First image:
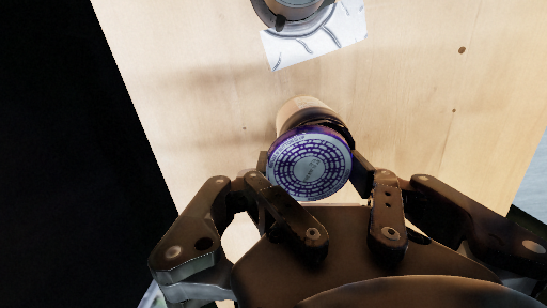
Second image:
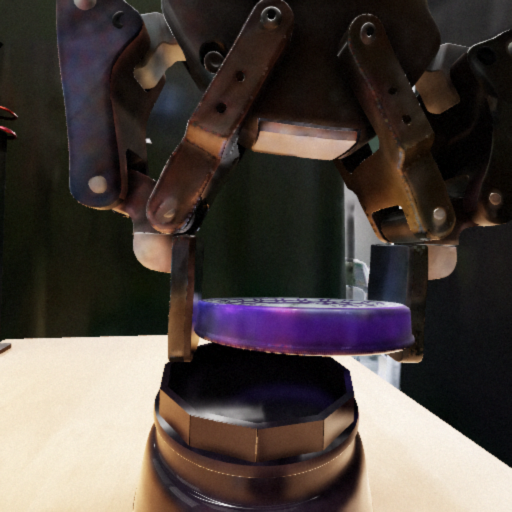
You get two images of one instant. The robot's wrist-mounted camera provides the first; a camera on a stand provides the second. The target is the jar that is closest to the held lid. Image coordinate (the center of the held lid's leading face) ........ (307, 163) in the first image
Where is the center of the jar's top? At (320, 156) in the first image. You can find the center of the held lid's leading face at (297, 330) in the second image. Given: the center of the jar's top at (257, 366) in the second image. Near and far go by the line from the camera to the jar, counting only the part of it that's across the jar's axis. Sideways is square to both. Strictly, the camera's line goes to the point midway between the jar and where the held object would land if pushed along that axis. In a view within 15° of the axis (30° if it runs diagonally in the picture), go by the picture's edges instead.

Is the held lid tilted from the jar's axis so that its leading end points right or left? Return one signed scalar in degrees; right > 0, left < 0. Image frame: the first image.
3
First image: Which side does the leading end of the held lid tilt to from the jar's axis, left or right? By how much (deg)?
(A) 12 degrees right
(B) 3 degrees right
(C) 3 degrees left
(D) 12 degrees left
B
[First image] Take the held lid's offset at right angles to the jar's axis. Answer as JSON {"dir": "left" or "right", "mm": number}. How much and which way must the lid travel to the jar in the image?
{"dir": "right", "mm": 12.2}
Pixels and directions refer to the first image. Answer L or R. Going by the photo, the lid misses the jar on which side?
L
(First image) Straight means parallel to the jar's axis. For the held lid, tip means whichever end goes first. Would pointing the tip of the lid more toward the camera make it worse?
Yes
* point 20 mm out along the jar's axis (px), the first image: (326, 167)
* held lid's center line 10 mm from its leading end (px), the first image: (309, 171)
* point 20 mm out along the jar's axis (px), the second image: (259, 305)
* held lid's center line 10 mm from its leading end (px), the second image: (297, 300)
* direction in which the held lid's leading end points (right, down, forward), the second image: [-0.02, 0.99, -0.13]
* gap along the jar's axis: 1.17 cm
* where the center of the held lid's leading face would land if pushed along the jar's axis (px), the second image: (295, 365)
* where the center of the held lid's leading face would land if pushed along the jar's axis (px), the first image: (305, 157)
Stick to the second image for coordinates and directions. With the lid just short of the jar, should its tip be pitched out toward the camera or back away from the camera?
Back away from the camera
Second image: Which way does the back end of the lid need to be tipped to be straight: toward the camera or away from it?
The back end needs to be tipped toward the camera.
